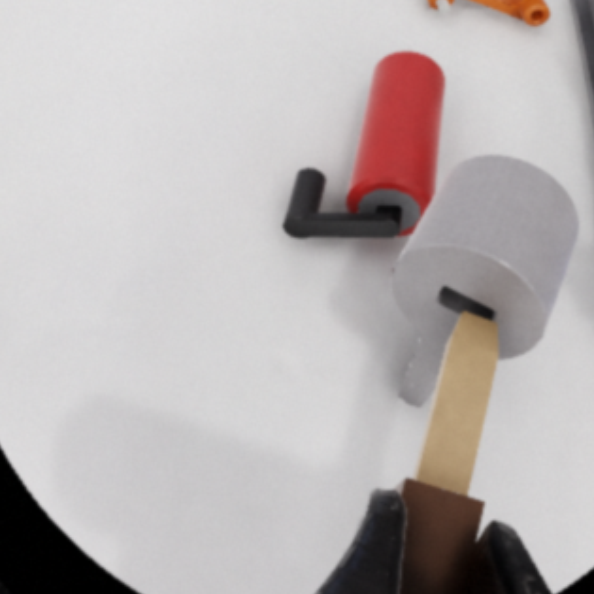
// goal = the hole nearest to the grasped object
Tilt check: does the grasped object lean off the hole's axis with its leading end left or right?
left
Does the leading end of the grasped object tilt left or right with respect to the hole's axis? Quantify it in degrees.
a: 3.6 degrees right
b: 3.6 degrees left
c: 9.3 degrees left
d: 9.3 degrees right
c
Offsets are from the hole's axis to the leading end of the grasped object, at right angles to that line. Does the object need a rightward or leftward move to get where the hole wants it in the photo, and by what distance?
Leftward, 4.1 mm
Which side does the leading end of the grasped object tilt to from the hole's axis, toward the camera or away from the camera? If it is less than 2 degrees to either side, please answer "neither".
toward
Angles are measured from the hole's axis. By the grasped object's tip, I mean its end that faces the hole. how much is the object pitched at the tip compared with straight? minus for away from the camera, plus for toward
+6.9°
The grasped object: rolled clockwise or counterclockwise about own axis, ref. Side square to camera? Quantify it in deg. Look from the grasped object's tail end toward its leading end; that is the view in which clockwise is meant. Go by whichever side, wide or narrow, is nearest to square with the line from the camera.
clockwise, 13.9 degrees
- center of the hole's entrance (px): (466, 307)
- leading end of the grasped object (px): (479, 317)
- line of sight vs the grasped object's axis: 59.4 degrees
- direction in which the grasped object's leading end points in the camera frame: [0.25, -0.88, 0.40]
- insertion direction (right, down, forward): [0.38, -0.78, 0.50]
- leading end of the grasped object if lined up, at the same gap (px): (464, 310)
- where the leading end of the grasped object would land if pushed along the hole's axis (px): (481, 313)
